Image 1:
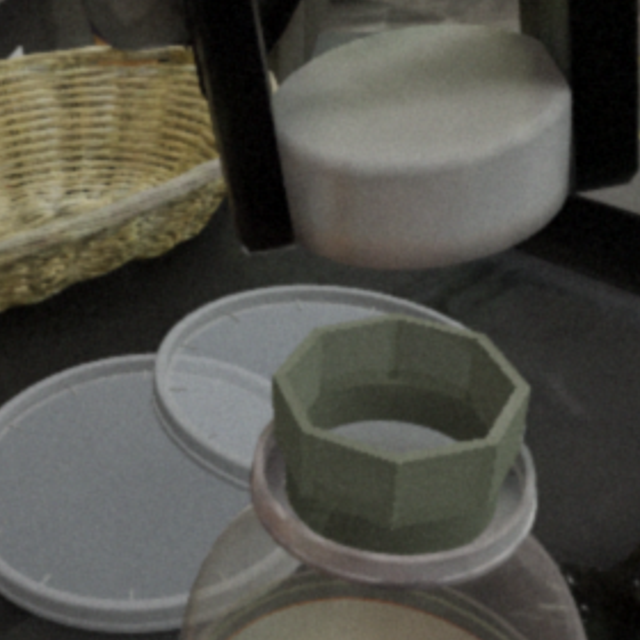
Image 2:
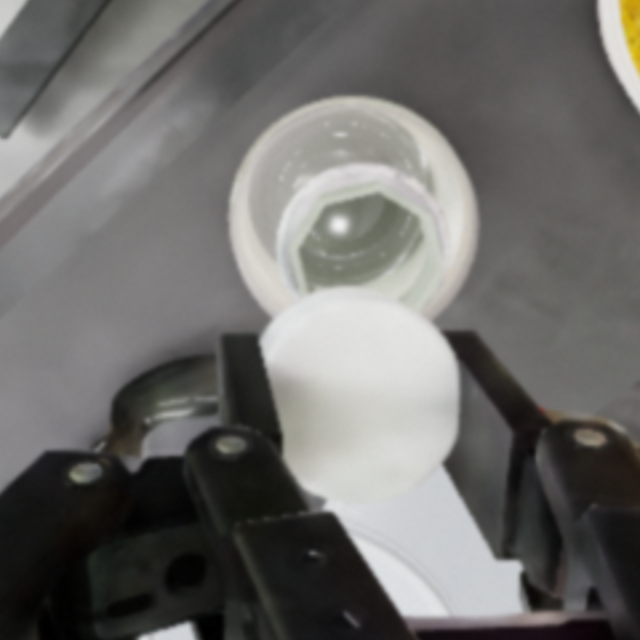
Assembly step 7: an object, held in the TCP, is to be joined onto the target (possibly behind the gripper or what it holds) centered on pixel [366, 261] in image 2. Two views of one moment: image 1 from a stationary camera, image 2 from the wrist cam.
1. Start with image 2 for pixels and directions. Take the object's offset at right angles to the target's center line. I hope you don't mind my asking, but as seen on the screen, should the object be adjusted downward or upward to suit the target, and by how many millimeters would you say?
Upward, 19.4 mm
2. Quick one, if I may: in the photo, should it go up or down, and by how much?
Up, 19.4 mm
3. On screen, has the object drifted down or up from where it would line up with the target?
Down
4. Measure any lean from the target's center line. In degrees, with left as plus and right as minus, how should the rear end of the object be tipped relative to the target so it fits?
+7°
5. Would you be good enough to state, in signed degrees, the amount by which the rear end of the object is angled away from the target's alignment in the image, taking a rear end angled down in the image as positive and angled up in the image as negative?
-5°
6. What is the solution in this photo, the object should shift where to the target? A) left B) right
B
